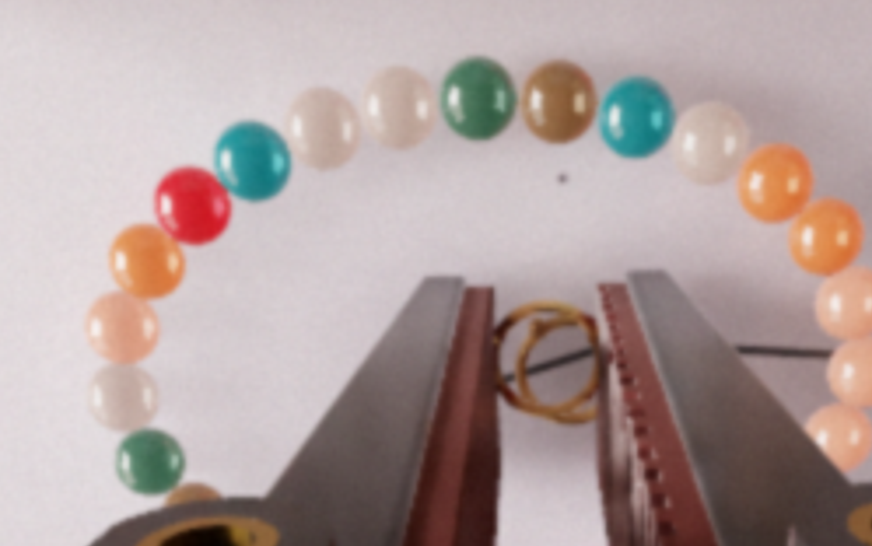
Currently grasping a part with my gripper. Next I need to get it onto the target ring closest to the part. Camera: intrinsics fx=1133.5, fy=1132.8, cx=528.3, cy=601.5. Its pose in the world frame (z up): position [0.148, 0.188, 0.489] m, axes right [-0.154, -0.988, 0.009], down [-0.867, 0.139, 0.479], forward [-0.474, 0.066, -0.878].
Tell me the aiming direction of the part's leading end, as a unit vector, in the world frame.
[-0.03, -0.01, -1.00]
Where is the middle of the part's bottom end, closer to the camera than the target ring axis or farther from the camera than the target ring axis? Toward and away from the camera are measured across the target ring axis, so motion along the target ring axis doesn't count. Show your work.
Leading end at [550, 355], target ring at [569, 370]
Gap along the axis ≈ 3.5 mm
Pushed straight on, it lands at [549, 346]
Its miss has a component of 26.4 px closer to the camera
Scale that way ≈ 8.85 px/mm
Offset = 26.4 / 8.85 = 3.0 mm
Final answer: Closer
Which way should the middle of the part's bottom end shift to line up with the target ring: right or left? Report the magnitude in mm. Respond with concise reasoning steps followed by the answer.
Leading end at [550, 355], target ring at [569, 370]
Gap along the axis ≈ 3.5 mm
Pushed straight on, it lands at [549, 346]
Its miss has a component of 17.2 px left
Scale that way ≈ 9.05 px/mm
Offset = 17.2 / 9.05 = 1.9 mm
Final answer: 1.9 mm right
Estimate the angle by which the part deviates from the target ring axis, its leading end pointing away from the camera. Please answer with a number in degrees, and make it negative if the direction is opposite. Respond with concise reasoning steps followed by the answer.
If it were straight, the part would be seen about 16° from end-on
It's seen about 15° from end-on
Its back end leans 16 - 15 = 1° closer to the camera, so its leading end points farther from the camera
Final answer: 1
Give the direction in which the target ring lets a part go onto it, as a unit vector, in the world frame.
[0.00, 0.00, -1.00]
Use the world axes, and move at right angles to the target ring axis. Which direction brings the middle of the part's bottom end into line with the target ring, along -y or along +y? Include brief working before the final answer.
Move right ≈ 1.9 mm, along [-0.03, -1.00, 0.00]
Move farther from the camera ≈ 3.0 mm, along [-1.00, 0.03, 0.00]
y: 1.9 × -1.0 + 3.0 × 0.03 = -1.8 mm
Final answer: -y
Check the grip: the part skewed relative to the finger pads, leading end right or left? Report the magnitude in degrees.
Hard to tell from this view: probably between 7° left and 30° right. I'd look again from closer, or from another side.
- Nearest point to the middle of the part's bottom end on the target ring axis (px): [570, 380]
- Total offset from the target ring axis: 3.5 mm
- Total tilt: 2°
